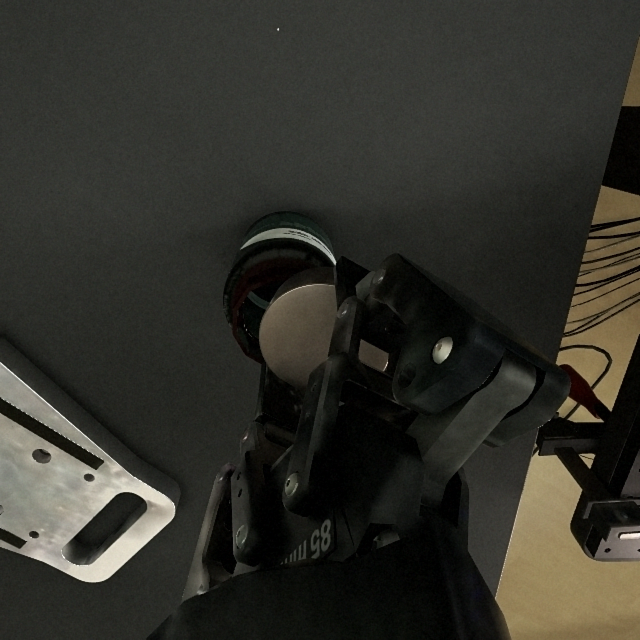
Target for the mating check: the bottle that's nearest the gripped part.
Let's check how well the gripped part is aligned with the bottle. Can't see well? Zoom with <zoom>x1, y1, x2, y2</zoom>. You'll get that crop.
<zoom>210, 190, 500, 480</zoom>
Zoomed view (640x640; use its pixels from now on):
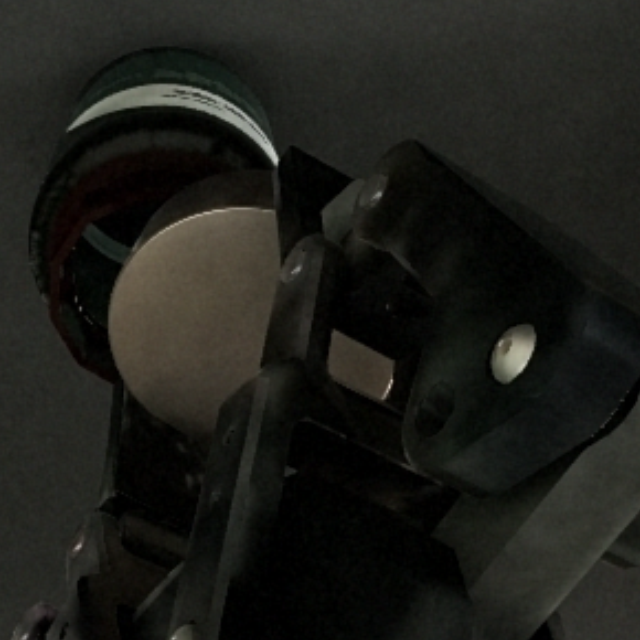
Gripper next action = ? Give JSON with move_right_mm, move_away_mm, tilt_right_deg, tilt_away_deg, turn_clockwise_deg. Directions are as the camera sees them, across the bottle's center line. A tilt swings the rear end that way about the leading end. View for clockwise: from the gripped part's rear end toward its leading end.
{"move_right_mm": -20.9, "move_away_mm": 4.8, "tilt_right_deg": 11, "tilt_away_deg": -3, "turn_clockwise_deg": 0}
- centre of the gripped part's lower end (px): (262, 295)
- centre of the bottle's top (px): (161, 298)
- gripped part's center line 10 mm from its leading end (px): (256, 320)
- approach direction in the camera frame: [-0.05, -0.41, 0.91]
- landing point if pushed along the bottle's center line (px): (258, 271)
